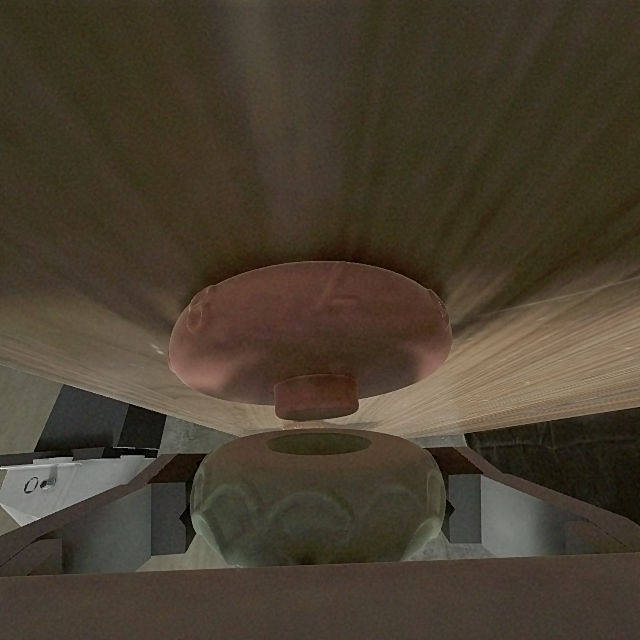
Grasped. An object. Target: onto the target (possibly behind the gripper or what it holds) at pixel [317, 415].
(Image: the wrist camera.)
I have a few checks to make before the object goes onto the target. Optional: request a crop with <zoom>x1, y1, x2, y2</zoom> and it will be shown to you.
<zoom>100, 270, 470, 640</zoom>
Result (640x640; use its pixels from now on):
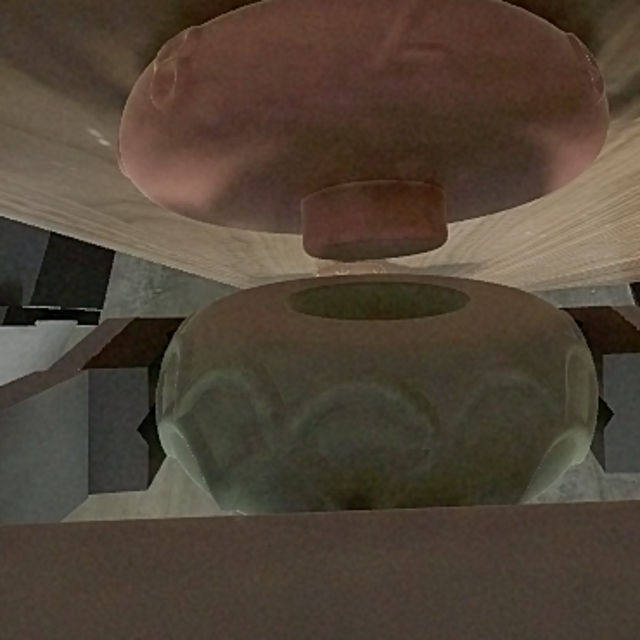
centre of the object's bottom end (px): (377, 296)
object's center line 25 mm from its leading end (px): (378, 468)
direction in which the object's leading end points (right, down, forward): [-0.01, -0.96, 0.27]
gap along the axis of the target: 7.1 mm
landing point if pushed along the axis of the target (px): (375, 254)

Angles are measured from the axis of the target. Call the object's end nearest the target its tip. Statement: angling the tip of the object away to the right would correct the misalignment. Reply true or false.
false

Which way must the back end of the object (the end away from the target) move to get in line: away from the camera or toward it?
Toward it

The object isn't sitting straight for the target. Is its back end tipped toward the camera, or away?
Away

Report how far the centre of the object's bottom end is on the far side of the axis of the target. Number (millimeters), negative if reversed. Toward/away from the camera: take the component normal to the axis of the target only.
+3.6

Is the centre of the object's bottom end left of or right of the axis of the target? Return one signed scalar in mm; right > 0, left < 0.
-0.4
